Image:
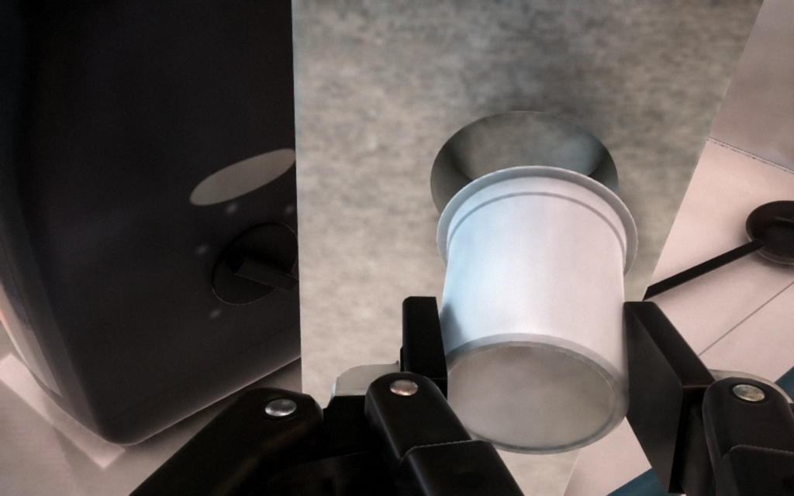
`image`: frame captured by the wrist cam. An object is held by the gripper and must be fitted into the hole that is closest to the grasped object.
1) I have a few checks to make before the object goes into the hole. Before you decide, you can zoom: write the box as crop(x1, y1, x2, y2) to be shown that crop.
crop(300, 16, 780, 496)
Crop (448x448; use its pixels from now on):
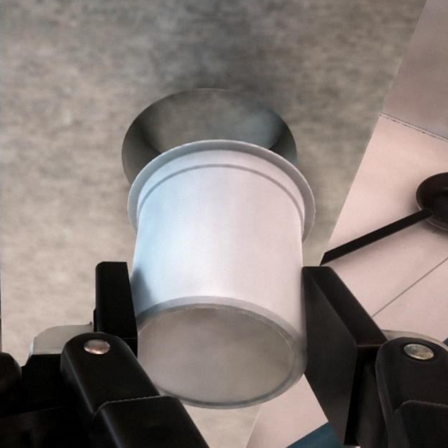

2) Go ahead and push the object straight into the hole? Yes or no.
No. Shift the object 3.7 mm left. Then slide it straight in.

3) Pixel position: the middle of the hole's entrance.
[207, 161]

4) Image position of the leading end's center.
[219, 209]

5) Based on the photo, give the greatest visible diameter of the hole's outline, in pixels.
176 px

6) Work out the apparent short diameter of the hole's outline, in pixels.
135 px

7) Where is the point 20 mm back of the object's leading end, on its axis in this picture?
[216, 268]

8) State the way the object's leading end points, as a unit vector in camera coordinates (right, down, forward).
[0.15, -0.68, 0.71]

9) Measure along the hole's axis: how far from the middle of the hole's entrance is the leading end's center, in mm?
19.4 mm

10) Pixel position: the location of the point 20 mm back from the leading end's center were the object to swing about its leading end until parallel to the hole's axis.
[217, 268]

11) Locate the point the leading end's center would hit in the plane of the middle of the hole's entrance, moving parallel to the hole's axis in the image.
[221, 160]
